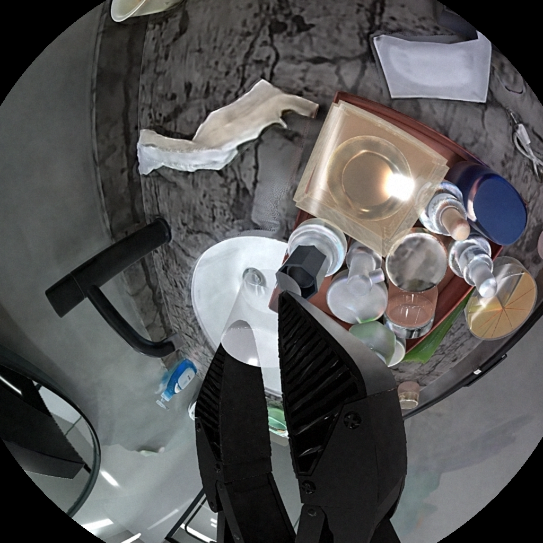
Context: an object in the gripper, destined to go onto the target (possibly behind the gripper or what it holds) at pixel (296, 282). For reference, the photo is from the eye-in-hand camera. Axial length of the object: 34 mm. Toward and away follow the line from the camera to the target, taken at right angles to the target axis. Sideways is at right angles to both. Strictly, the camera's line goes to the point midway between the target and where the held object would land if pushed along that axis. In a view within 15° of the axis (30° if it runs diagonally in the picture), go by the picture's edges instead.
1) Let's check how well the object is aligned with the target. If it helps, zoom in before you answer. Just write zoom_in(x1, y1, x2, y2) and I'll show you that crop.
zoom_in(170, 210, 340, 380)
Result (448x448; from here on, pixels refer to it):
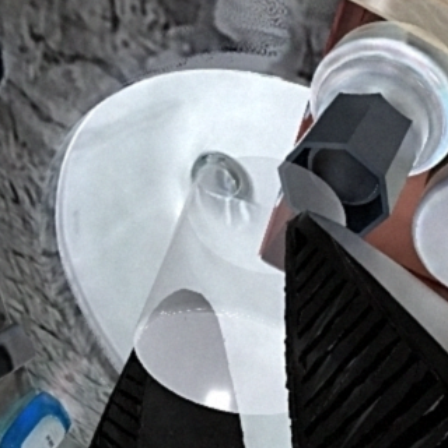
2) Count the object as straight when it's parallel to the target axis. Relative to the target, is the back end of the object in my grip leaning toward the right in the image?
Yes
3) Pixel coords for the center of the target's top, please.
(332, 191)
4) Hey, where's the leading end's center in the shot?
(265, 220)
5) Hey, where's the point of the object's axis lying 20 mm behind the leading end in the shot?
(245, 300)
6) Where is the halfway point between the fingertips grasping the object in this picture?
(245, 258)
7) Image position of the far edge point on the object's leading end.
(237, 266)
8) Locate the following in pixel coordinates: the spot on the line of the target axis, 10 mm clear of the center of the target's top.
(315, 220)
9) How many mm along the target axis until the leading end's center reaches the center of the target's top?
16 mm
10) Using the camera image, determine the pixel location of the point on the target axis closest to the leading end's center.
(303, 238)
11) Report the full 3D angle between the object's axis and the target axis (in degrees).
17
